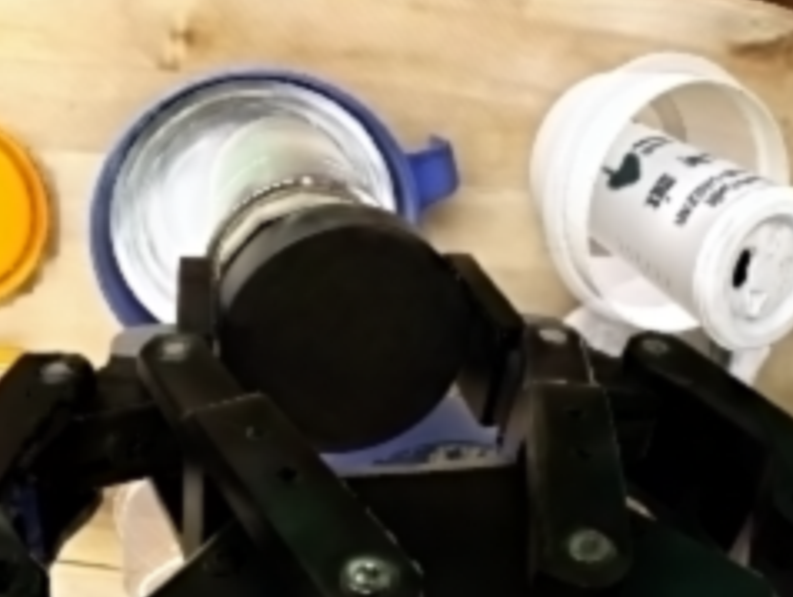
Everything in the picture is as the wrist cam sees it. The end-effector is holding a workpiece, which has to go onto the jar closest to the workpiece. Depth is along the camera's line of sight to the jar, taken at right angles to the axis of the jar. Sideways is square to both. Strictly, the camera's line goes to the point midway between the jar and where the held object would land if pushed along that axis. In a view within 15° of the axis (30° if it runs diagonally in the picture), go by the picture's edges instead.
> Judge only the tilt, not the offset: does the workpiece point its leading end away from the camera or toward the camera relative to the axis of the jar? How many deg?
Toward, 2°

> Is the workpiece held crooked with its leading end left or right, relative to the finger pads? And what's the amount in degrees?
0°

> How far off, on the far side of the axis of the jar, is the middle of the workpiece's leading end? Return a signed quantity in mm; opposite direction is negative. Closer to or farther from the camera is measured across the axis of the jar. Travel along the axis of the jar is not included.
-0.5

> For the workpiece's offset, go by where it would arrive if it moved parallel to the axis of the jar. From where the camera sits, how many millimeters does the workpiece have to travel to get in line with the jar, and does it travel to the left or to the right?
3.7 mm, to the left

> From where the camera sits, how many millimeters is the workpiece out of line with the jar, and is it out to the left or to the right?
3.7 mm, to the right

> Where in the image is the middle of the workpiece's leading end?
(336, 319)

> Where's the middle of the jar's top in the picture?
(310, 295)

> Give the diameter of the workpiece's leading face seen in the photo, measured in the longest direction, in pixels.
243 px

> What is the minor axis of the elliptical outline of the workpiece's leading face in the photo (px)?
215 px

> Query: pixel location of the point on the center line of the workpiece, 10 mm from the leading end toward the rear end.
(345, 342)

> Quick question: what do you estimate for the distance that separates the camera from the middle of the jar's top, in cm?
17.7 cm

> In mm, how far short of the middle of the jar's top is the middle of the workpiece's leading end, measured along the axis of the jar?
17.4 mm

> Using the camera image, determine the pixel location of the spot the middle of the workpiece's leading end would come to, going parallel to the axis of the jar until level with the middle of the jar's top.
(325, 288)

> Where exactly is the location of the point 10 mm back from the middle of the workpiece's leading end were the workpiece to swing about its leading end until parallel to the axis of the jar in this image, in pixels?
(343, 341)

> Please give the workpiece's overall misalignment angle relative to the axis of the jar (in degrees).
3°
